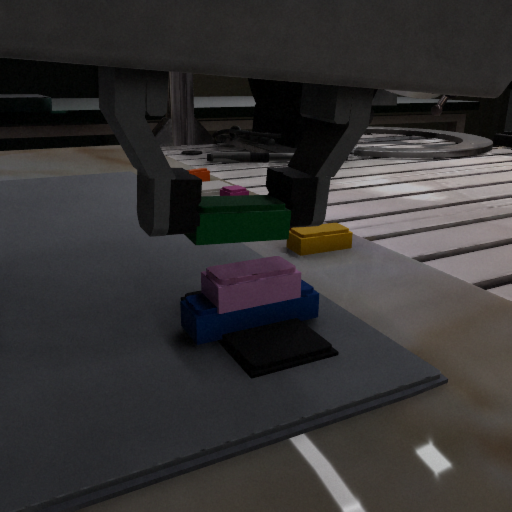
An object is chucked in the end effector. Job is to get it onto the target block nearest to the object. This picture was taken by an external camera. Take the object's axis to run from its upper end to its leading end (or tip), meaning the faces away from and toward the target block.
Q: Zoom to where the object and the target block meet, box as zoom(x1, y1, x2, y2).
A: zoom(130, 130, 360, 360)
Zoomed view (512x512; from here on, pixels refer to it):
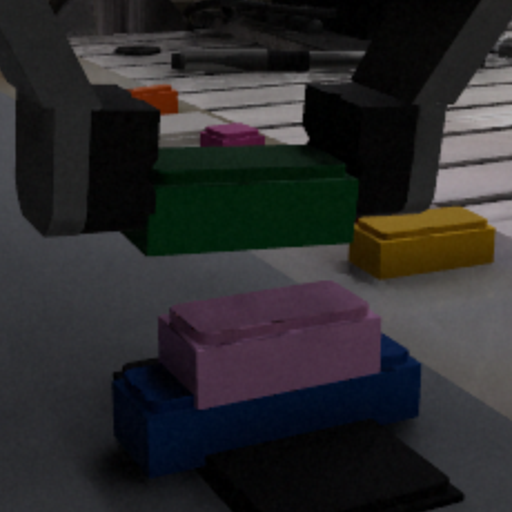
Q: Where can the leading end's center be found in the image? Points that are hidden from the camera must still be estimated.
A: (232, 233)
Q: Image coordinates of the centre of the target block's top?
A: (269, 304)
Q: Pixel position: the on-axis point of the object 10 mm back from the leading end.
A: (236, 167)
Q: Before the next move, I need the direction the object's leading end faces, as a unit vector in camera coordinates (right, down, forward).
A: [-0.08, 0.94, 0.32]
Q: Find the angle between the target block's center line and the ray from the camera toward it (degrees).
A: 69 deg
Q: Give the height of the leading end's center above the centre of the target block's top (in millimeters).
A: 14.2 mm
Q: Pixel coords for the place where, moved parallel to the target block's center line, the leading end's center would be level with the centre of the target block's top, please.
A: (232, 323)
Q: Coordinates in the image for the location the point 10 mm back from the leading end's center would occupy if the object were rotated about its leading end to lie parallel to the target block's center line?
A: (232, 167)
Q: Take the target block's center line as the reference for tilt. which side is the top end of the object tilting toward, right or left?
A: right
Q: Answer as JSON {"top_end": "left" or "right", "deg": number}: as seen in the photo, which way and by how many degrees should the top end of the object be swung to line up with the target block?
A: {"top_end": "left", "deg": 4}
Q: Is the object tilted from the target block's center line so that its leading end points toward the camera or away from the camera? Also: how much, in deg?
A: 0 deg
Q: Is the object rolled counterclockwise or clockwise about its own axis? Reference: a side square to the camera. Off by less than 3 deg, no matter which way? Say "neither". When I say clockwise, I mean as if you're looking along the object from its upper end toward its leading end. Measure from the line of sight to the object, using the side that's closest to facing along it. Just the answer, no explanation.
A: counterclockwise
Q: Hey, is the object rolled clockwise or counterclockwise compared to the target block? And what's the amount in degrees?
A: clockwise, 2 deg
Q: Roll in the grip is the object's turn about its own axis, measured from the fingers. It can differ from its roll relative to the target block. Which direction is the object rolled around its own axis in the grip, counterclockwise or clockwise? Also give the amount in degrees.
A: clockwise, 2 deg
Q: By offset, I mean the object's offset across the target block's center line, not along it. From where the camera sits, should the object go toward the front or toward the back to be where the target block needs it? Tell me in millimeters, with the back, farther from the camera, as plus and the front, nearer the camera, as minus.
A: +8.2 mm
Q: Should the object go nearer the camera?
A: No
